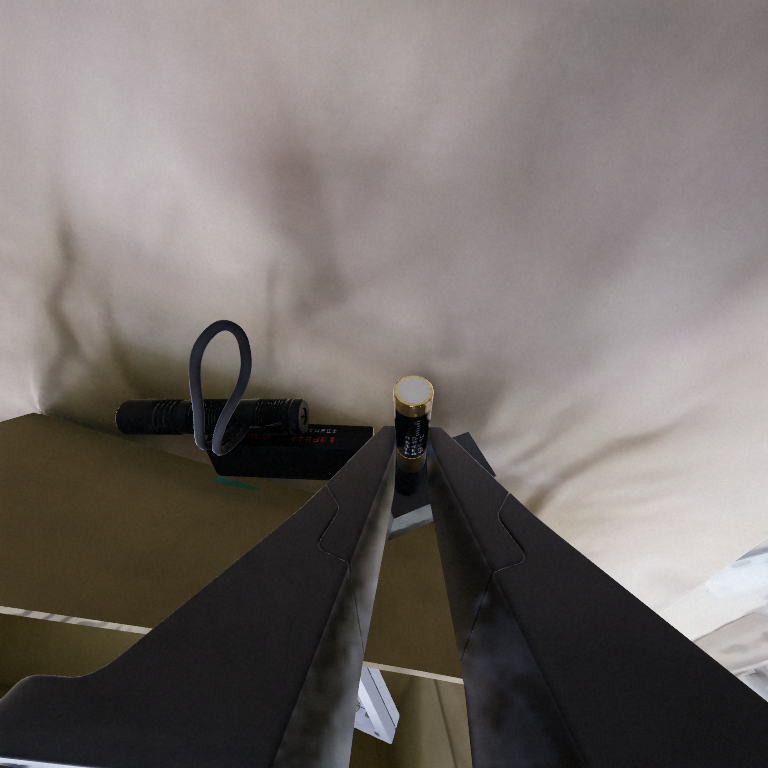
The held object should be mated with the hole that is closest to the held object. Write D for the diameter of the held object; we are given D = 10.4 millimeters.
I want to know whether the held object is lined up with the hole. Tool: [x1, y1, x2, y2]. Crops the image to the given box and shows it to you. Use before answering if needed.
[350, 410, 470, 530]
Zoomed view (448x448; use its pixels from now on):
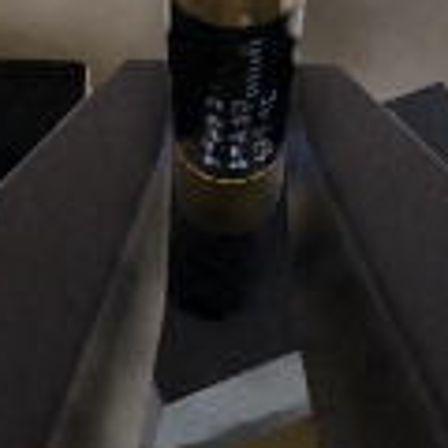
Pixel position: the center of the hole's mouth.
(211, 264)
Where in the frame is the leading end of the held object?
(226, 190)
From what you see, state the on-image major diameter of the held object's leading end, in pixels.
104 px
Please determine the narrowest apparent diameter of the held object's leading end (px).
98 px
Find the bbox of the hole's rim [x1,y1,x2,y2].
[156, 211, 265, 320]
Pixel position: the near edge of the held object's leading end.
(212, 239)
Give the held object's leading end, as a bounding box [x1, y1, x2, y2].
[174, 143, 278, 241]
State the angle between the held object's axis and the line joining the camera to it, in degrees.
23 degrees
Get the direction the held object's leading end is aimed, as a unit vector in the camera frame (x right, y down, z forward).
[0.06, 0.61, 0.79]
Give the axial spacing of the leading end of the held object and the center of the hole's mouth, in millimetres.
8.5 mm
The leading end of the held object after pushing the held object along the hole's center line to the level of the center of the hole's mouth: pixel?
(217, 223)
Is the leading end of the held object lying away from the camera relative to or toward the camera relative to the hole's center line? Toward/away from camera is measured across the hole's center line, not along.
away
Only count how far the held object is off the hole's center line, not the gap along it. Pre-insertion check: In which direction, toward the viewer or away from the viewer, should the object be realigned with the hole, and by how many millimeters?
Toward the viewer, 4.4 mm
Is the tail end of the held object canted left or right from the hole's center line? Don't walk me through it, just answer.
left
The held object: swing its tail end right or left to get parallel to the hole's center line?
right
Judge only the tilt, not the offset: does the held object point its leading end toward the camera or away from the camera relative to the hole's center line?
away
